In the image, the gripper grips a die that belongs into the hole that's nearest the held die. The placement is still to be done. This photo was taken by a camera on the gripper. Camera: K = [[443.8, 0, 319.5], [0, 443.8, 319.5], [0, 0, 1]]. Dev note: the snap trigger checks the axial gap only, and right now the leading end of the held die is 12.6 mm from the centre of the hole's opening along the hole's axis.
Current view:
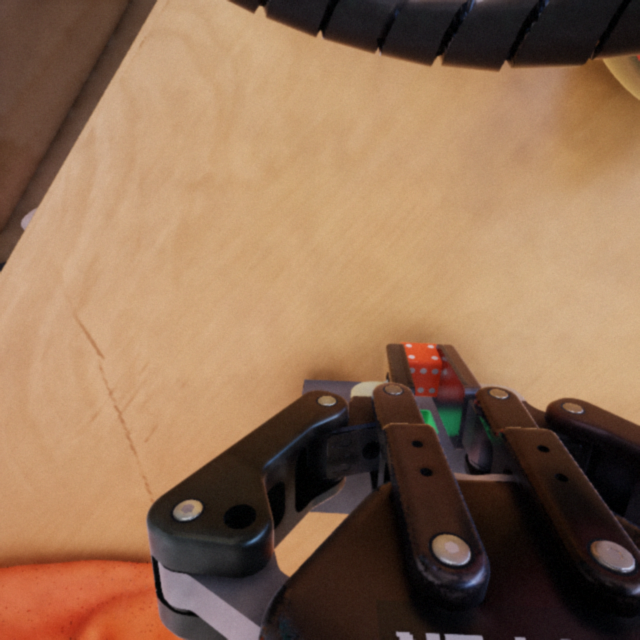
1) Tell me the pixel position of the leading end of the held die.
(416, 386)

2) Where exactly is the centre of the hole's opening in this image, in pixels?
(411, 420)

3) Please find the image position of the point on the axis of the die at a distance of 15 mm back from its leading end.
(421, 352)

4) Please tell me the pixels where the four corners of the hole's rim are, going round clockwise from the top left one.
(388, 409), (428, 410), (436, 433), (393, 431)

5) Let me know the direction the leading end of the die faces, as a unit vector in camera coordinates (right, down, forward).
[-0.02, 0.90, 0.44]

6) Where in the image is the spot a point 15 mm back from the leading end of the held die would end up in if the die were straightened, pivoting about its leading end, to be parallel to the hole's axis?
(420, 350)

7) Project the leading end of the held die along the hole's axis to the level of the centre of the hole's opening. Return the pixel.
(413, 414)

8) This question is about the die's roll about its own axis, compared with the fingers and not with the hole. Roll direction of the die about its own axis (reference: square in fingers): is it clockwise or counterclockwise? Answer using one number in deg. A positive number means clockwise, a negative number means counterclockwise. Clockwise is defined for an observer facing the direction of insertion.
1

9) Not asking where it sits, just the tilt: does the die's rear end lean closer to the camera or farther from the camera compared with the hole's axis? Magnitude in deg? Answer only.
closer, 7°

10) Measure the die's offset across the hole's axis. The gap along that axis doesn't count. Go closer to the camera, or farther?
Closer.

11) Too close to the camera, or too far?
Too far.

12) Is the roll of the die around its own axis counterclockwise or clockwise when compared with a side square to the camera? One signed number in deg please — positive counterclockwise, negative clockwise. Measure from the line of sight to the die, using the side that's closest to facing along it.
12

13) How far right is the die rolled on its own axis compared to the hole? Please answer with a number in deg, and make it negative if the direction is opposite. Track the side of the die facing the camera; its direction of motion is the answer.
-1

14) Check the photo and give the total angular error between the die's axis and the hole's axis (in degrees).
7°
